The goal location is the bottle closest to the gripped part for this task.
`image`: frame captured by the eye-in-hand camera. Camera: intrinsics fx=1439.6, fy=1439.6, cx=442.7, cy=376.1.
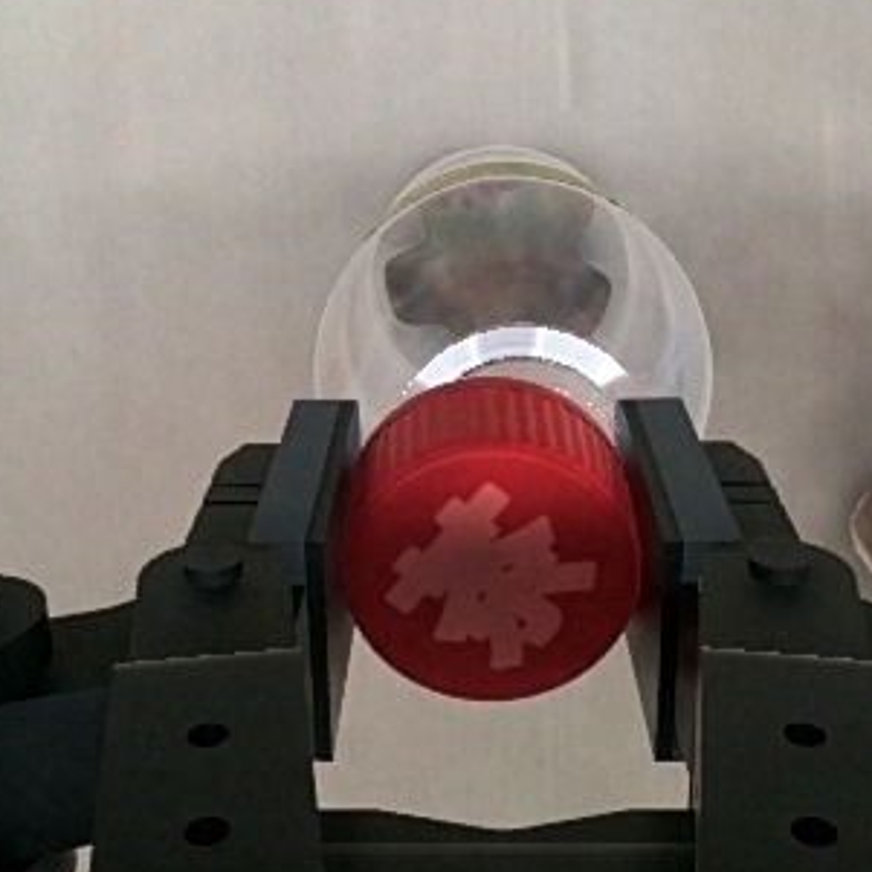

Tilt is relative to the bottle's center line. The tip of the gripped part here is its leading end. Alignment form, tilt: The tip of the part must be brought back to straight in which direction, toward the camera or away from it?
The tip must be brought back 10.7° away from the camera.

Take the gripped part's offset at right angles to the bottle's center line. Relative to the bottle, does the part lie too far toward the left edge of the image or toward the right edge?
It lies too far toward the left edge.

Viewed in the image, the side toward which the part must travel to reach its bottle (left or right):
Right

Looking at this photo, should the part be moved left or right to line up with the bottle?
It should be moved right.
